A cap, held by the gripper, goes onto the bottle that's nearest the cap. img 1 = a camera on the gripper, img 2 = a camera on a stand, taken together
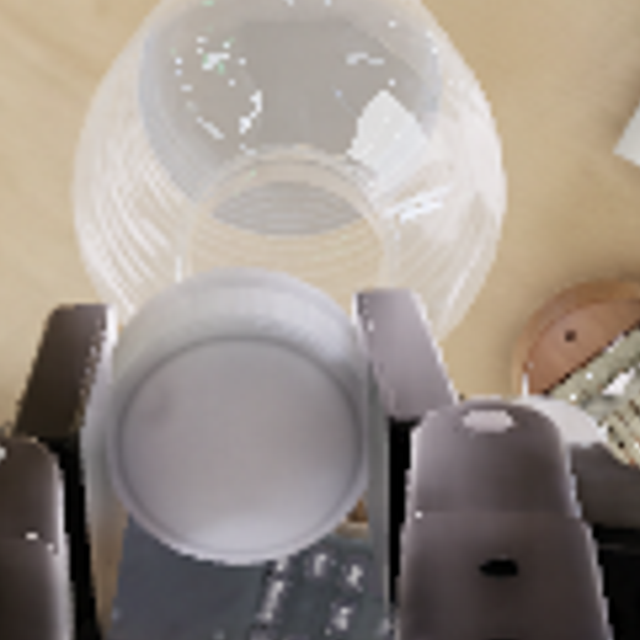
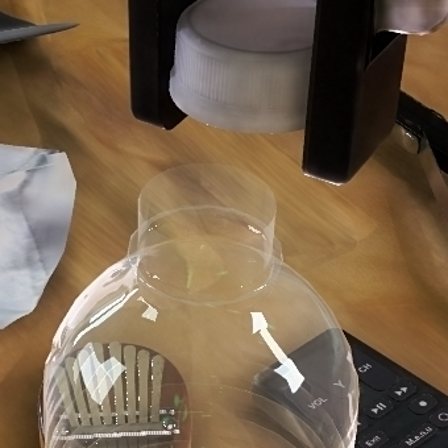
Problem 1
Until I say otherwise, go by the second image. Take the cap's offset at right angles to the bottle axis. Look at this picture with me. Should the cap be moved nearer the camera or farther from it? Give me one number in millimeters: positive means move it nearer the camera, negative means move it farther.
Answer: +3.2 mm

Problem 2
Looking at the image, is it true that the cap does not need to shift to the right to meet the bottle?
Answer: Yes

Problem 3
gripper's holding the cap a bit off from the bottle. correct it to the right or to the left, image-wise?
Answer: to the left

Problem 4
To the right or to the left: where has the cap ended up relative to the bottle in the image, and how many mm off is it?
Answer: To the right, 7.1 mm

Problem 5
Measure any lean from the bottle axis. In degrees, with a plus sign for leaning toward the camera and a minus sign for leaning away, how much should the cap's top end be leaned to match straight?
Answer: +4.7°

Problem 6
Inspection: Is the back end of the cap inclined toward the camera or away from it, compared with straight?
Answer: The back end is inclined 4.7° away from the camera.
